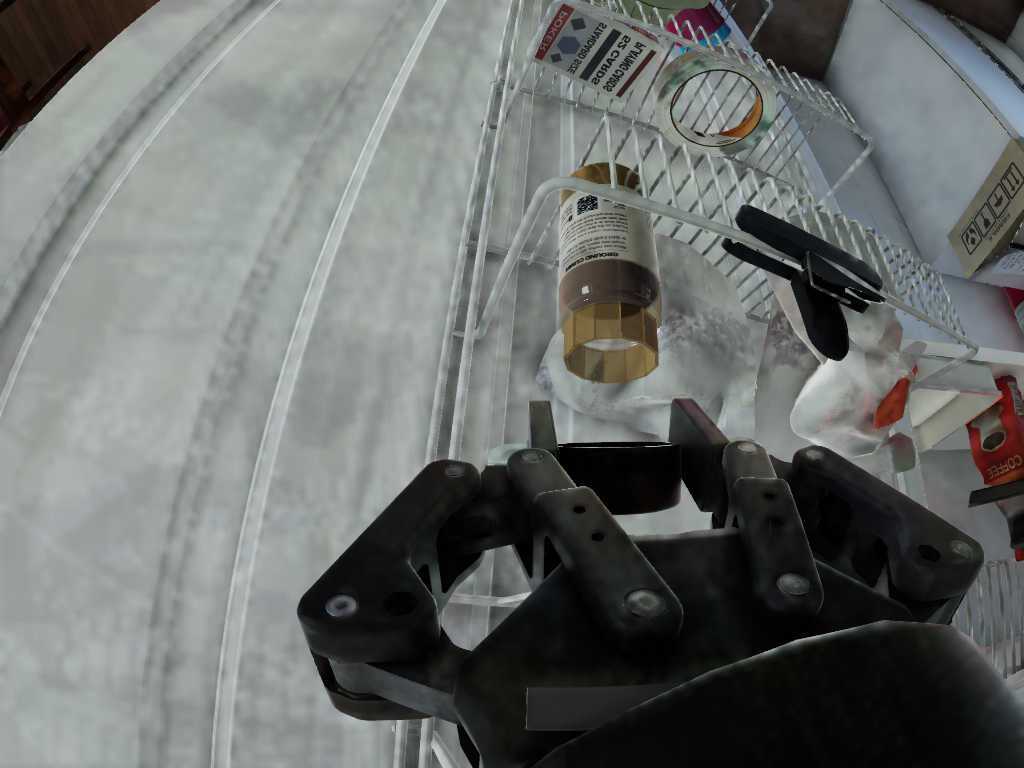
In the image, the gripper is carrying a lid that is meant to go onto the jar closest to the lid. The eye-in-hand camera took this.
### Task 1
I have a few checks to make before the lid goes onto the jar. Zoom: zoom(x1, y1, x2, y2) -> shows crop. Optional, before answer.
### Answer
zoom(380, 160, 780, 560)
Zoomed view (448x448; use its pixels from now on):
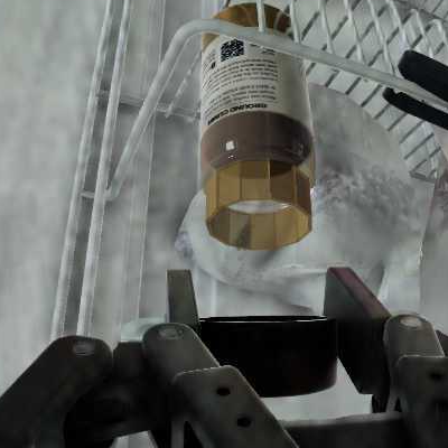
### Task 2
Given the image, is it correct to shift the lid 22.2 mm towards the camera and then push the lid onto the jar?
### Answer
No. That move goes the wrong way. Tilt the lid's back end 23° towards the camera, pivoting on its leading end. Move the lid 22.2 mm away from the camera. Then slide it straight on.
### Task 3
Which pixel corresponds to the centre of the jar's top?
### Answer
[259, 226]
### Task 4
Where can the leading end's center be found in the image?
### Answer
[261, 318]
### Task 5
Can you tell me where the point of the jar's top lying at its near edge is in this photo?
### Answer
[259, 197]
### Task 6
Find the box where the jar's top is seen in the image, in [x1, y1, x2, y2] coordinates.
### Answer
[206, 197, 312, 250]
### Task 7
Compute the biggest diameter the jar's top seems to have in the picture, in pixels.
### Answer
107 px
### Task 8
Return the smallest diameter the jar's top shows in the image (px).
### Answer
53 px
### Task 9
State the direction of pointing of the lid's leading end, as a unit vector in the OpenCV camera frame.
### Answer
[0.00, -1.00, 0.08]
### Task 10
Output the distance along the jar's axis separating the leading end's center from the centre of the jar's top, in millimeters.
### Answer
43.0 mm
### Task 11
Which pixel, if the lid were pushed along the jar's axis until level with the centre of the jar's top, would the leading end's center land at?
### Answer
[259, 192]
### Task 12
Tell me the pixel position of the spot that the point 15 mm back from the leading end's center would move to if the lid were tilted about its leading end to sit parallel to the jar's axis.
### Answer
[261, 368]
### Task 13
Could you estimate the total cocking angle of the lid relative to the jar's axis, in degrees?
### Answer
23°
